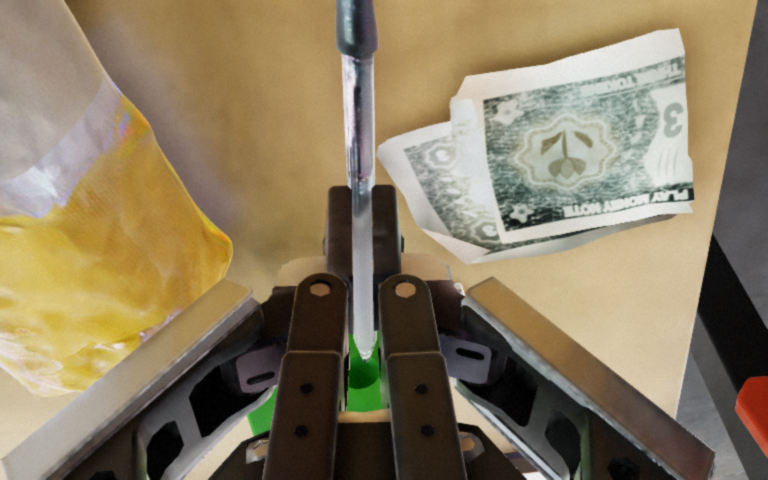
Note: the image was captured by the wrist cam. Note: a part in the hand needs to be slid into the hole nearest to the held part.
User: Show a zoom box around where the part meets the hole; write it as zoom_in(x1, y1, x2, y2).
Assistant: zoom_in(280, 300, 400, 420)
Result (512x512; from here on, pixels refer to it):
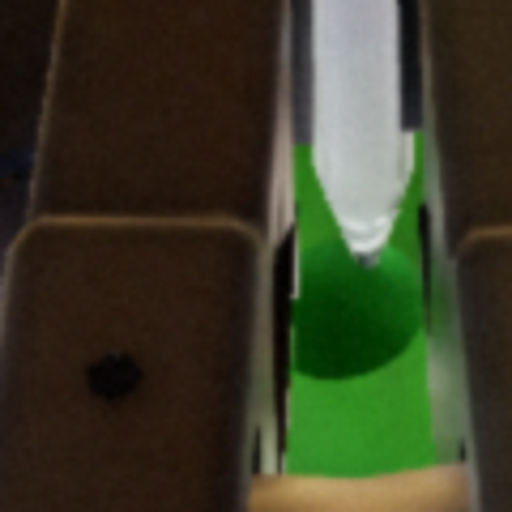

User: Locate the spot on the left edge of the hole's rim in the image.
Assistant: (260, 330)

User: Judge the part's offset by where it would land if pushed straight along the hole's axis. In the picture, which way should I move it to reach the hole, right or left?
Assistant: left

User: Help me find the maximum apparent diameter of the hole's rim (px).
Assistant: 171

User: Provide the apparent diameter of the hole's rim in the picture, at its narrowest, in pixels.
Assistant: 139

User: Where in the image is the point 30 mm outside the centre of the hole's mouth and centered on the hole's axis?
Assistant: (280, 81)

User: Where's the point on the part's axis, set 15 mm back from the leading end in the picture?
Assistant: (362, 135)

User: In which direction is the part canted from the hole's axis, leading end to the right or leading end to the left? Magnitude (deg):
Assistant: 8° left

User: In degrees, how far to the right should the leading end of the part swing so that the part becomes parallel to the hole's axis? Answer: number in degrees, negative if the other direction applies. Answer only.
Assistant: 8

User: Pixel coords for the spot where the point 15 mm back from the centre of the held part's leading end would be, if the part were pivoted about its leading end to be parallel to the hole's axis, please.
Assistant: (338, 147)

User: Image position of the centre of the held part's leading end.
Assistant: (367, 257)

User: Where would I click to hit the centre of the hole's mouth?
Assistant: (342, 307)

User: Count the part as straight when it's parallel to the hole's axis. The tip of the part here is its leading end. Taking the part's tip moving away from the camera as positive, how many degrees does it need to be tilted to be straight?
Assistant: 3°

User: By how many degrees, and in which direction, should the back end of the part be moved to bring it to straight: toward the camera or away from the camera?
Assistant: 3°, toward the camera

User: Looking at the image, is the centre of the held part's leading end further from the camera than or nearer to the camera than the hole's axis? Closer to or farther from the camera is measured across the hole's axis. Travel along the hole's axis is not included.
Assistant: Further

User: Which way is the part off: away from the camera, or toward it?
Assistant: away

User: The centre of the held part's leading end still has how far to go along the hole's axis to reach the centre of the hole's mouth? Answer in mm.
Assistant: 2.8 mm

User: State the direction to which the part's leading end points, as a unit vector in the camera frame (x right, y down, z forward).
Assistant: [0.01, 0.75, 0.66]

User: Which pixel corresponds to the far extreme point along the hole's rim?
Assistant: (325, 240)
